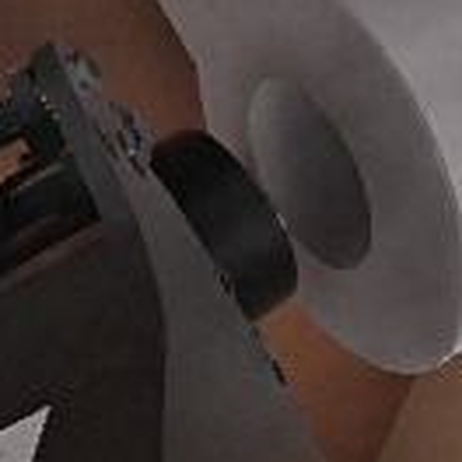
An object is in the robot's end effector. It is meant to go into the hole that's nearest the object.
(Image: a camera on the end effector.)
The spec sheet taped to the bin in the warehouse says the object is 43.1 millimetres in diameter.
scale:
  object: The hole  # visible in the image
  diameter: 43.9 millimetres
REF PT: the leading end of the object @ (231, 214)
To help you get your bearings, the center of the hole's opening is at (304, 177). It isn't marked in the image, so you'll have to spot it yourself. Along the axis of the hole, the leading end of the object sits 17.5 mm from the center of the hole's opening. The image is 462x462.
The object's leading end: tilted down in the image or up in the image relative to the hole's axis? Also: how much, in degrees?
up, 7°
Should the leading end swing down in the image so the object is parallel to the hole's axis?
yes
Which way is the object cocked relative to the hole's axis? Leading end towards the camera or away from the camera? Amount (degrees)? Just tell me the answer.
0°
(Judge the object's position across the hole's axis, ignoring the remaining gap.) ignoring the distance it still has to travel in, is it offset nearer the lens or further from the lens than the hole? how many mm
further from the lens, 2.9 mm
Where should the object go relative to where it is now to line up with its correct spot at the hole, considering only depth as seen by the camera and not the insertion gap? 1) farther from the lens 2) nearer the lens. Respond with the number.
2
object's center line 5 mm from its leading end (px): (213, 226)
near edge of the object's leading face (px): (268, 196)
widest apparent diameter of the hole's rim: 206 px
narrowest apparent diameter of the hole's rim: 92 px
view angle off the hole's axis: 64°
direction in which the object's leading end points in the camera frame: [0.80, -0.52, 0.30]
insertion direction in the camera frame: [0.87, -0.41, 0.29]
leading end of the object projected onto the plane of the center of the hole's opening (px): (300, 181)
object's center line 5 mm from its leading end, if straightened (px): (211, 224)
